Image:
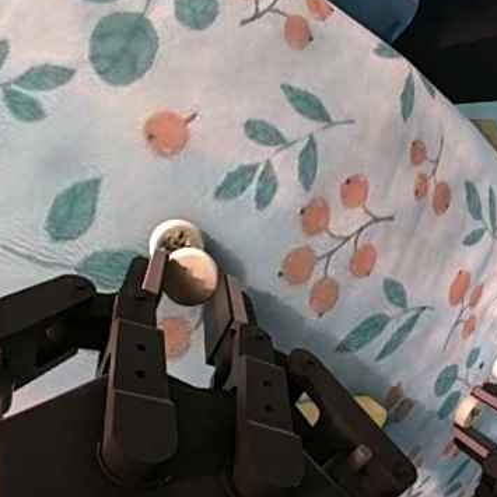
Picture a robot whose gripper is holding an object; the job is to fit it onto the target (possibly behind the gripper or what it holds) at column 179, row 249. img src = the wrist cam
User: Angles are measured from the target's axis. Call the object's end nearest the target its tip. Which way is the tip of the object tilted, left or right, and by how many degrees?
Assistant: Right, 11.2 degrees

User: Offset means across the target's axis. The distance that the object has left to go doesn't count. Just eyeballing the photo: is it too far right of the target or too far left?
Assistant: It's too far right.

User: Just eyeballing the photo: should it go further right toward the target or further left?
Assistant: It should go further left.

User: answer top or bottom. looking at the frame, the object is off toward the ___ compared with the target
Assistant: bottom
